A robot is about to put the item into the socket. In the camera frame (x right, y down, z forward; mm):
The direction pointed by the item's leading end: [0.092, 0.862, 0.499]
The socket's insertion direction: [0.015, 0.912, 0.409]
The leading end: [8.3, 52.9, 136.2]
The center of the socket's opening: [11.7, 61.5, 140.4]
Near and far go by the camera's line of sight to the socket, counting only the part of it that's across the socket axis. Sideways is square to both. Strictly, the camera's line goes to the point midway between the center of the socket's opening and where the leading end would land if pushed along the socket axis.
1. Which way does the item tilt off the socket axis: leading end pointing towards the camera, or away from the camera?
away
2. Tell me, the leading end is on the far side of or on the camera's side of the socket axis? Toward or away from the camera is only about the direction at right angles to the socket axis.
camera's side
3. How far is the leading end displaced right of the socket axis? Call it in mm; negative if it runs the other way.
-3
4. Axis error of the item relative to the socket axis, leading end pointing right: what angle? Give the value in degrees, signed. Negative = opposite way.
4
